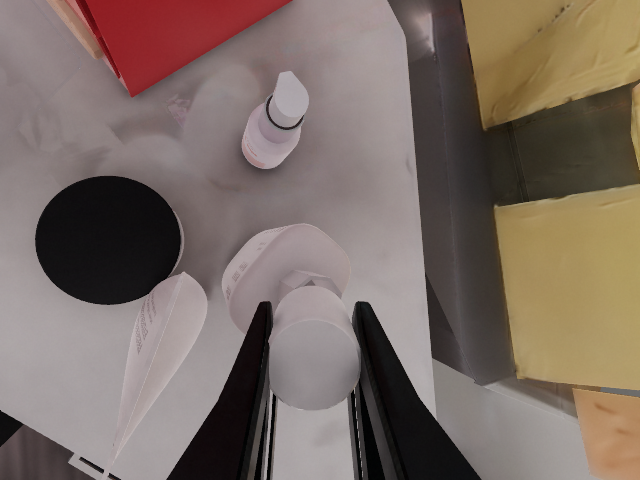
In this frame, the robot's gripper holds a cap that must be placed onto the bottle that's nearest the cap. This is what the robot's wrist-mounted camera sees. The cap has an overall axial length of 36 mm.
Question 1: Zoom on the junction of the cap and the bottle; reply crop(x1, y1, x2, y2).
crop(220, 200, 420, 400)
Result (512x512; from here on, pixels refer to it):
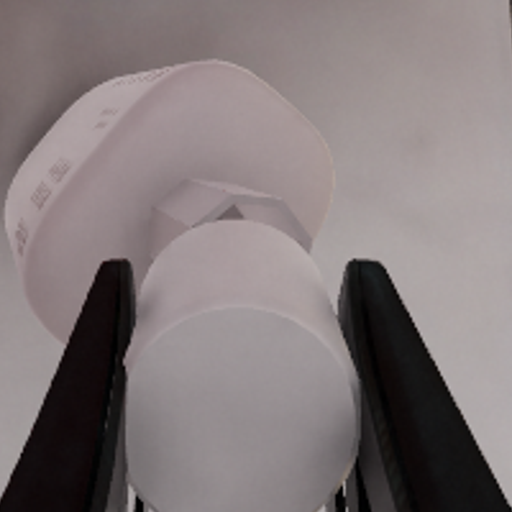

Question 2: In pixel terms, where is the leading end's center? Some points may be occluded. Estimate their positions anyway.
x=233, y=313

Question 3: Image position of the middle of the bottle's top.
x=249, y=259

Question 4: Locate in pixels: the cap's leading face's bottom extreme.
x=233, y=406

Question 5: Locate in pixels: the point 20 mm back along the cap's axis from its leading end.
x=235, y=365

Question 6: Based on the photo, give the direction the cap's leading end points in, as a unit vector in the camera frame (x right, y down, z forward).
[-0.03, -0.07, 1.00]

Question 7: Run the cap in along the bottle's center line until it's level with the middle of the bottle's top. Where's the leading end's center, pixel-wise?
x=209, y=294

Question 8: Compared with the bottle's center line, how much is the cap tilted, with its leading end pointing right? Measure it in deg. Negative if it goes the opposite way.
15

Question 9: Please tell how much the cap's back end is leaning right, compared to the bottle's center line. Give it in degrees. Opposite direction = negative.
-15

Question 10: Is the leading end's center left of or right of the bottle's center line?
left

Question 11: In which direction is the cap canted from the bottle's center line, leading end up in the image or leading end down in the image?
up

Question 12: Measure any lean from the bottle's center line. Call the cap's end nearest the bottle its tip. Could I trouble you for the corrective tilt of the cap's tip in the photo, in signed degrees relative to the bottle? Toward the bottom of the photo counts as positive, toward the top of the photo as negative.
+4°

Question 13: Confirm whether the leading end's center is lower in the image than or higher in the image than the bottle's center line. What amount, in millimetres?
4.9 mm lower

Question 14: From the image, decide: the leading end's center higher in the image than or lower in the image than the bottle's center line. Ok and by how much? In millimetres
4.9 mm lower

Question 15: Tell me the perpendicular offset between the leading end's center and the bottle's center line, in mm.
7.9
